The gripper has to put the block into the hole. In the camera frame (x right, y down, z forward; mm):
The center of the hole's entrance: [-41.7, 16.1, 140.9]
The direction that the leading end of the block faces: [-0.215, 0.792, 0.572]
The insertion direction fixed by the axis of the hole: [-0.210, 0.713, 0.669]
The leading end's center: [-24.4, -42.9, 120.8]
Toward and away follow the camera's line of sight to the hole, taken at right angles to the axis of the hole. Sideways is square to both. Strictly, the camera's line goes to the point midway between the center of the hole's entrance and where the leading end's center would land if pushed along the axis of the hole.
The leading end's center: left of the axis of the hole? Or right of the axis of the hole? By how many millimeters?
Right, 9 mm
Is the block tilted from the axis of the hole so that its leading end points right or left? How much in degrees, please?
Left, 1°
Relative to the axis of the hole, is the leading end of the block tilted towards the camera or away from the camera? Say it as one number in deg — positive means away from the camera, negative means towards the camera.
-7
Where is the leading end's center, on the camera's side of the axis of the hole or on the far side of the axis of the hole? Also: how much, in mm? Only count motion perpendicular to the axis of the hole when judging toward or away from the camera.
Far side, 25 mm
